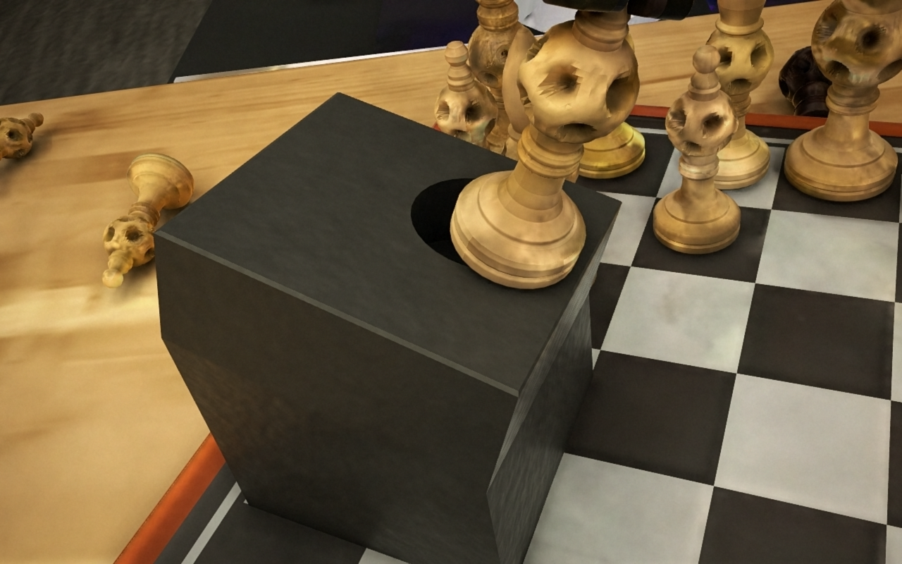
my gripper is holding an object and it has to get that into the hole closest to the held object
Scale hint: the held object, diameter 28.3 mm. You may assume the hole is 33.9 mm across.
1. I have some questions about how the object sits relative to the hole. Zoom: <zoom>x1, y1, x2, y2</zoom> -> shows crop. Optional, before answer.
<zoom>250, 0, 770, 520</zoom>
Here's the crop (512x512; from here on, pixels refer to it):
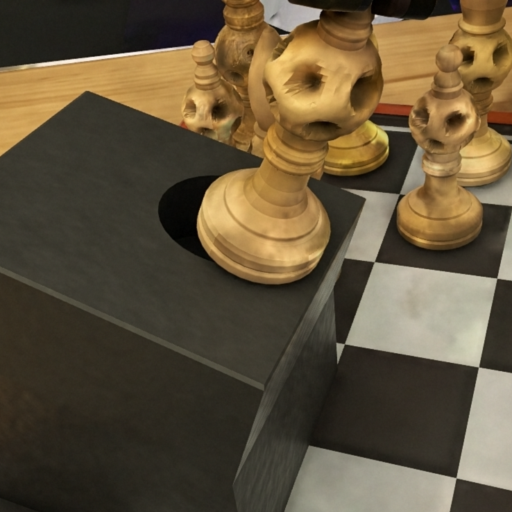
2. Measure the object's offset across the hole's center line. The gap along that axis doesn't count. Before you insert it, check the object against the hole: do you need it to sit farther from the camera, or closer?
Farther
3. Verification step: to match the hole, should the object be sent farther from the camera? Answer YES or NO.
YES
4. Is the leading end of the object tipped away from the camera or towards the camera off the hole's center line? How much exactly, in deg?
8 degrees away
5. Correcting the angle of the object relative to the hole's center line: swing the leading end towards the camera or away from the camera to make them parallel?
towards
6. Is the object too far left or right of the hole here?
right
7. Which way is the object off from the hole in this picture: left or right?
right
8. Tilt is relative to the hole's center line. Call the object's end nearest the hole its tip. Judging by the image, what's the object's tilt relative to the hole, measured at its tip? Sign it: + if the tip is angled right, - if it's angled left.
-4°
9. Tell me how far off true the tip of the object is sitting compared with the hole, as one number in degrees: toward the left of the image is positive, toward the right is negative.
4°
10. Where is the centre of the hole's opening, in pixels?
(231, 218)
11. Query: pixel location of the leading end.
(258, 236)
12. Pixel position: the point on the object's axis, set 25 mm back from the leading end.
(291, 151)
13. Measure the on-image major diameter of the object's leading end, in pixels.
129
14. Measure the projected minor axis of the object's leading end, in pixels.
91
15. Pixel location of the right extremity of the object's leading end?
(320, 255)
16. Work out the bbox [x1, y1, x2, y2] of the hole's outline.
[158, 175, 303, 267]
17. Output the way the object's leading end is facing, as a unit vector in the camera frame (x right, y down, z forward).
[-0.20, 0.63, 0.75]
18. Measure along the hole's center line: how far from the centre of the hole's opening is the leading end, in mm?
2.6 mm
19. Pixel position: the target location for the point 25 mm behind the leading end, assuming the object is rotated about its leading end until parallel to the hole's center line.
(285, 139)
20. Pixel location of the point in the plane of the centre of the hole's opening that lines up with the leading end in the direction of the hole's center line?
(256, 245)
